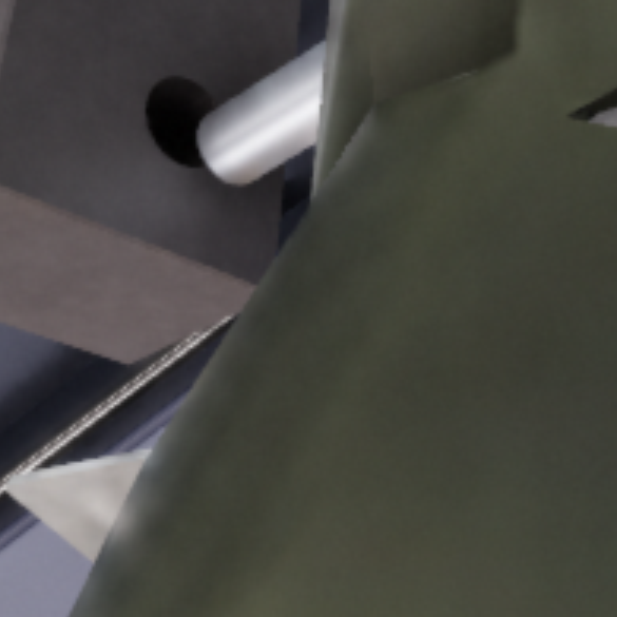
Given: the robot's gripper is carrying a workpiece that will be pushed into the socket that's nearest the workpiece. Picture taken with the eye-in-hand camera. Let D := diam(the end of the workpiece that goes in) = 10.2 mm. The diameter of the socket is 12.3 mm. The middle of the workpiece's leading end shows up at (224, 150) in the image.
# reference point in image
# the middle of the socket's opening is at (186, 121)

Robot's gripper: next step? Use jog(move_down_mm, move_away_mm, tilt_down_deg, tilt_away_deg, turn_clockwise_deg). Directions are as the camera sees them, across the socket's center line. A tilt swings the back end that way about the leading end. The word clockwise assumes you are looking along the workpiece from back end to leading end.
jog(-5.6, -1.1, 3, -6, 0)
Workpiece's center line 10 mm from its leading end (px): (282, 115)
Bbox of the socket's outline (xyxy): [145, 76, 225, 167]
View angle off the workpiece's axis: 52.4°
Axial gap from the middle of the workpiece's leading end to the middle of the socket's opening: 2.2 mm
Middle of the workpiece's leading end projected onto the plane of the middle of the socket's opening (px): (213, 157)
